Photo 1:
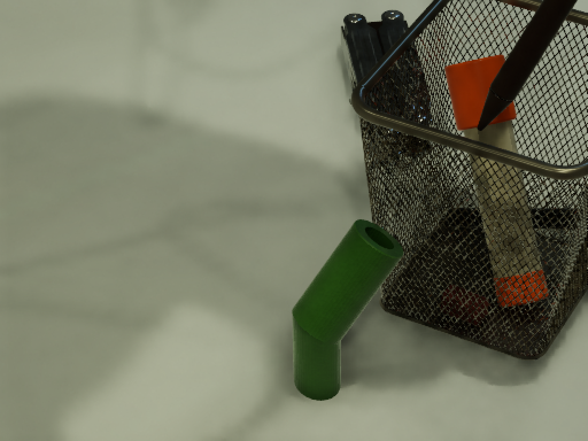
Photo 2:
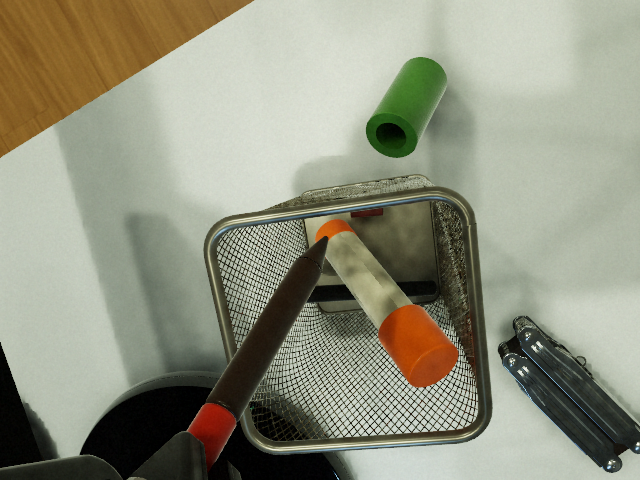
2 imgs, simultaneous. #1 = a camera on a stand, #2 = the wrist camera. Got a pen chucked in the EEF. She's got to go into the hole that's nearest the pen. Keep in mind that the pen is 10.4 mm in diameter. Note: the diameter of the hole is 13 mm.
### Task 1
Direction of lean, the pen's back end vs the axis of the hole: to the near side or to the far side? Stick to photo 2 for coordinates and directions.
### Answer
near side
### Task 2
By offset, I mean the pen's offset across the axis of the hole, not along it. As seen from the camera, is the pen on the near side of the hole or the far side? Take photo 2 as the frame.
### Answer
far
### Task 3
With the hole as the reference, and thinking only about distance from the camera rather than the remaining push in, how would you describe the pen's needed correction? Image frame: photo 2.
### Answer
Closer to the camera
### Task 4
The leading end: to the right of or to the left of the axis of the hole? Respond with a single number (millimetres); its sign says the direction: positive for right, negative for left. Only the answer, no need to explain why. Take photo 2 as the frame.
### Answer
-2.2
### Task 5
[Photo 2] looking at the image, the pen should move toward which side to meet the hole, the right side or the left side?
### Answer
the right side
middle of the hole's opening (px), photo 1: [379, 238]
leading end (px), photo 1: [479, 129]
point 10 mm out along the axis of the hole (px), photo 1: [394, 217]
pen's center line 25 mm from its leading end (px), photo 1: [513, 74]
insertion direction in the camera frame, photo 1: [-0.54, 0.76, 0.36]
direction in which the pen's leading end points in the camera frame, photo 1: [-0.46, 0.78, 0.43]
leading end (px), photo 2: [326, 237]
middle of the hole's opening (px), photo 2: [390, 136]
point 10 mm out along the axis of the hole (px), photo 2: [382, 151]
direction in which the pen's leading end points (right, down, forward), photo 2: [0.38, -0.63, 0.68]
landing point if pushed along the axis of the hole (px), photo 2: [380, 144]
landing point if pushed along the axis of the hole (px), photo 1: [394, 245]
